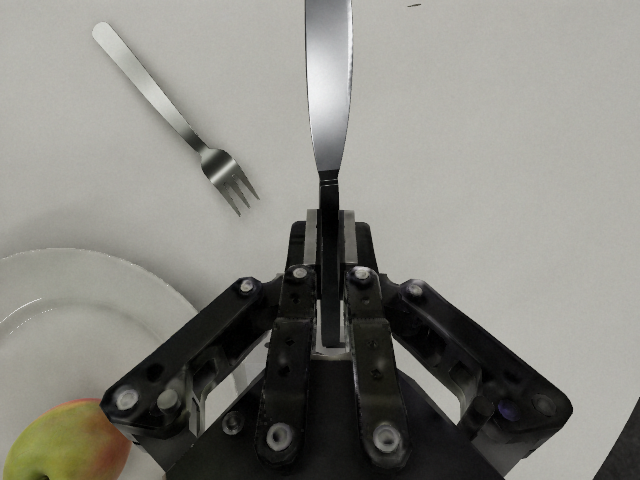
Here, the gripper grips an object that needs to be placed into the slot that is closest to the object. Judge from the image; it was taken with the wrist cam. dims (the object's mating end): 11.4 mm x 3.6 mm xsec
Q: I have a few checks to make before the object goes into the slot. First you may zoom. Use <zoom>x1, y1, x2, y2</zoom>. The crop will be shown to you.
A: <zoom>260, 260, 360, 360</zoom>
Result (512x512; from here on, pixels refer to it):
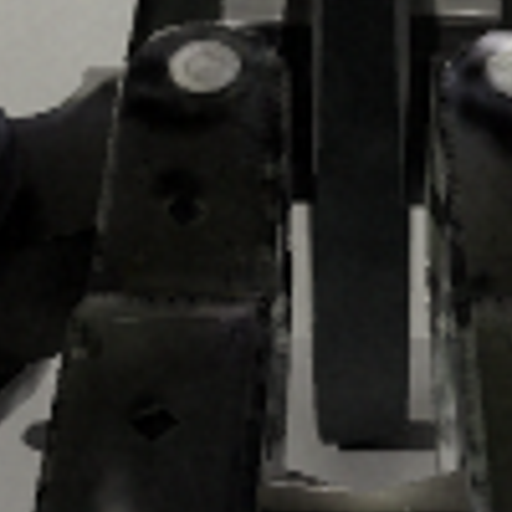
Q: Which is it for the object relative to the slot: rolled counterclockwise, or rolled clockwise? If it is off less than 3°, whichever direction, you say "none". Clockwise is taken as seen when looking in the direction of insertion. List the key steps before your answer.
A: Across its leading end, its midline runs from (316, 437) to (406, 422)
Matched to the slot, that would run from (316, 429) to (407, 430)
So it's rolled about 12° counterclockwise
=> Counterclockwise
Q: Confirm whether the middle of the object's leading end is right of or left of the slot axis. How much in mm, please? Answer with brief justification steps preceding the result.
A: Leading end at (361, 430), slot at (393, 436)
Gap along the axis ≈ 0.5 mm
Pushed straight in, it lands at (361, 433)
Its miss has a component of 31.6 px left
Scale that way ≈ 8.26 px/mm
Offset = 31.6 / 8.26 = 3.8 mm
=> 3.8 mm left
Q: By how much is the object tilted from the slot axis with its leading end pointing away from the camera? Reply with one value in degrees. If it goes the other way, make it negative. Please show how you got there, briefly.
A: If it were straight, the object would be seen about 49° from end-on
It's seen about 39° from end-on
Its back end leans 49 - 39 = 10° toward the camera, so its leading end points away from the camera
=> 10
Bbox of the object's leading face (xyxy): [314, 412, 409, 448]
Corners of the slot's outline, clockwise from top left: (339, 421), (447, 421), (448, 452), (338, 451)
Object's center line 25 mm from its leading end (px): (359, 285)
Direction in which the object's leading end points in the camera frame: [0.03, 0.82, 0.57]
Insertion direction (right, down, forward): [0.02, 0.91, 0.41]
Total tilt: 10°
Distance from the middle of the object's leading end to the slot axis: 3.9 mm
